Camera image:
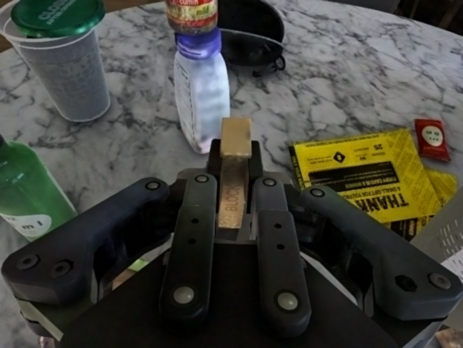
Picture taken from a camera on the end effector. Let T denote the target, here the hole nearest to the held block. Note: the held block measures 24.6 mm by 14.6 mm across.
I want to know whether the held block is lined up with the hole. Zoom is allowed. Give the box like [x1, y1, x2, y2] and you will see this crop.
[70, 128, 290, 348]
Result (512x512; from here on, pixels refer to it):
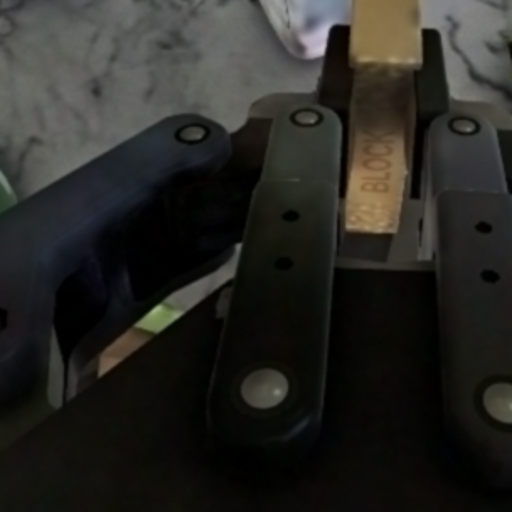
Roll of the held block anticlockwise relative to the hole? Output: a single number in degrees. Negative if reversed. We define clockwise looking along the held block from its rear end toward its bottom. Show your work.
Across its bottom, its midline runs from (346, 194) to (397, 195)
Matched to the hole, that would run from (347, 189) to (396, 200)
So it's rolled about 13° anticlockwise
So: 13
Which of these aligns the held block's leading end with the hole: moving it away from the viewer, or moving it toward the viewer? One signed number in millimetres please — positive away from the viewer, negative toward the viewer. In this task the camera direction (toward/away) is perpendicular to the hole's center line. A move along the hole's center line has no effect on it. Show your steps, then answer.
Bottom at (371, 194), hole at (366, 221)
Gap along the axis ≈ 43.9 mm
Pushed straight in, it lands at (366, 259)
Its miss has a component of 37.4 px toward the viewer
Scale that way ≈ 2.67 px/mm
Offset = 37.4 / 2.67 = 14.0 mm
So: 14.0
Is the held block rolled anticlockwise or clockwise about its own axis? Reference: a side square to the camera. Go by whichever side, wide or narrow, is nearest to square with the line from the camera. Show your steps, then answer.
Across its bottom, its midline runs from (346, 194) to (397, 195)
Square to the camera, that would run from (346, 192) to (397, 197)
So it's rolled about 3° anticlockwise
So: anticlockwise
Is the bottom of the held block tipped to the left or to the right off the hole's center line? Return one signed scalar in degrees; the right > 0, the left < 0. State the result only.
0
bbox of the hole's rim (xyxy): [326, 178, 404, 268]
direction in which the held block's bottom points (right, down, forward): [-0.04, 0.59, 0.81]
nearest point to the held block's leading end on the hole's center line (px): (371, 153)
